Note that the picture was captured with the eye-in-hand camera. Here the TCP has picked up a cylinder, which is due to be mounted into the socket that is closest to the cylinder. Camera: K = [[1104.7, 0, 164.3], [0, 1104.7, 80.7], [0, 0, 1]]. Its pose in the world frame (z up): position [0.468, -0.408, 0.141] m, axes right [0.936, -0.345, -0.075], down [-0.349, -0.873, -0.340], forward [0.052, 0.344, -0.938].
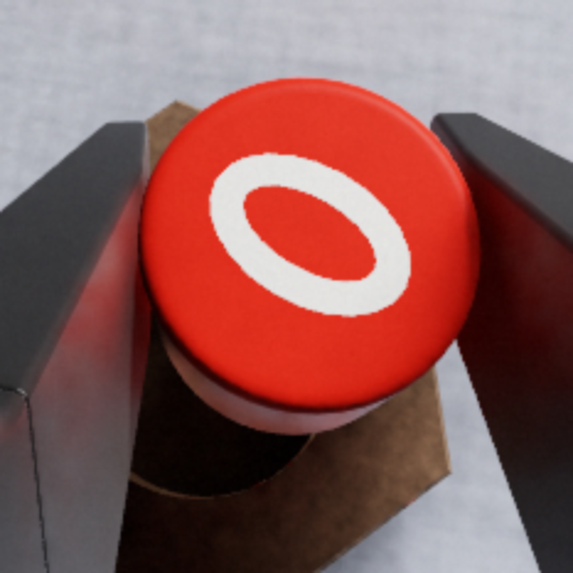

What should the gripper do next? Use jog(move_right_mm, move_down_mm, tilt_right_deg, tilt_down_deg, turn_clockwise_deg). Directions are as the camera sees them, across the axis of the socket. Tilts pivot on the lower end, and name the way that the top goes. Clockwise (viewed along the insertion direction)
jog(-9.7, 5.4, -2, 1, 0)
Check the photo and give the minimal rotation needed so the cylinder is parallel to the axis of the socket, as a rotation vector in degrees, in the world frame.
[0, -2, 0]
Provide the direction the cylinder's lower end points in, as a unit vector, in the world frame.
[-0.03, -0.01, -1.00]
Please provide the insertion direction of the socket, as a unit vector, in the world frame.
[0.00, 0.00, -1.00]
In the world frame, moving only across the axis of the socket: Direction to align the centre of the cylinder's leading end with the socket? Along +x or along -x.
-x
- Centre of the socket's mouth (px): (197, 349)
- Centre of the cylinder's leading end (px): (287, 295)
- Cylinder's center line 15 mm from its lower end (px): (297, 267)
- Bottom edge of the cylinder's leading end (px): (293, 435)
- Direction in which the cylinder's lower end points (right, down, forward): [0.04, 0.36, 0.93]
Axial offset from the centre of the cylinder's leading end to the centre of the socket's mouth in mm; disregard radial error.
Can't tell exactly from nearly end-on: probably 0 to 11 mm. A look from the side would help.
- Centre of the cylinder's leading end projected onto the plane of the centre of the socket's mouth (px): (287, 297)
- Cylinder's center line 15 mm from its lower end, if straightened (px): (292, 270)
